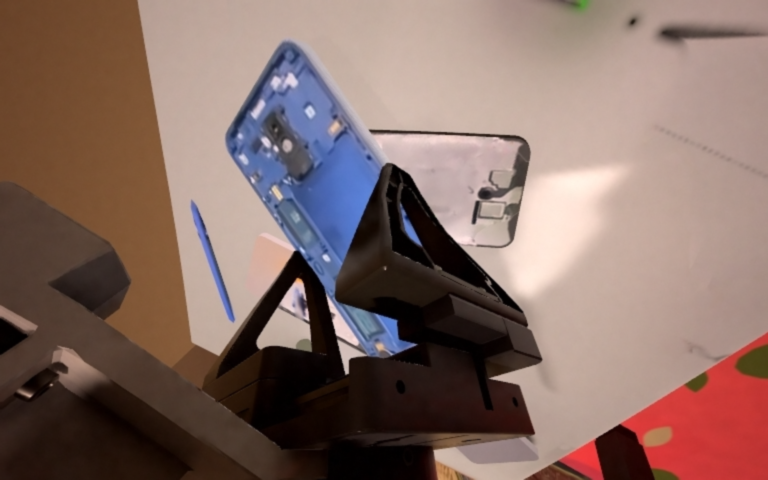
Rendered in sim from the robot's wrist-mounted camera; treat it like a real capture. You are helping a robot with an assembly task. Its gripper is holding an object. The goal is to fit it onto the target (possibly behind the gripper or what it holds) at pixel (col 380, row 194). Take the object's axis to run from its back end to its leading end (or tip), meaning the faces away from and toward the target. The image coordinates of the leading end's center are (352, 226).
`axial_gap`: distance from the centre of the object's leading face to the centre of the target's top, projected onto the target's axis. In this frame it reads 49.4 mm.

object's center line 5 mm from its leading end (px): (347, 229)
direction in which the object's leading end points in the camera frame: [0.48, -0.29, 0.83]
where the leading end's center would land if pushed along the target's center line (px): (382, 193)

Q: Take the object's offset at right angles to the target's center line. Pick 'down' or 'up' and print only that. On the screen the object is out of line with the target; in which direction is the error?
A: up

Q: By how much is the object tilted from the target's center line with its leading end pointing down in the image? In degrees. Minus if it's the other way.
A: +10

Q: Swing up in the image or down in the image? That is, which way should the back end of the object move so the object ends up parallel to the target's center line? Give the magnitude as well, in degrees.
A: down, 10°

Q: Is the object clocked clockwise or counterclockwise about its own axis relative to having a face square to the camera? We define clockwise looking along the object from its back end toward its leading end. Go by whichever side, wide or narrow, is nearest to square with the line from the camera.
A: counterclockwise

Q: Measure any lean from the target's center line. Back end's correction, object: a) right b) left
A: a

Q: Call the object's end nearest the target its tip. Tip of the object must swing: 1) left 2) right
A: 1
